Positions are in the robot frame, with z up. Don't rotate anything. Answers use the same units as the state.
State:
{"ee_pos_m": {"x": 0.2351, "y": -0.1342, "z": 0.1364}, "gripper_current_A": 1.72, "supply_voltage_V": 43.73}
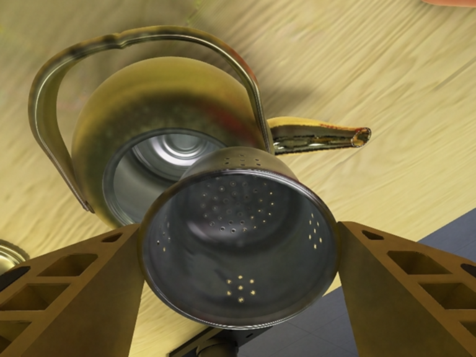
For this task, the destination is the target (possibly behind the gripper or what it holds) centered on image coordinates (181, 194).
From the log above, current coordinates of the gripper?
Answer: {"x": 0.2351, "y": -0.1342, "z": 0.1364}
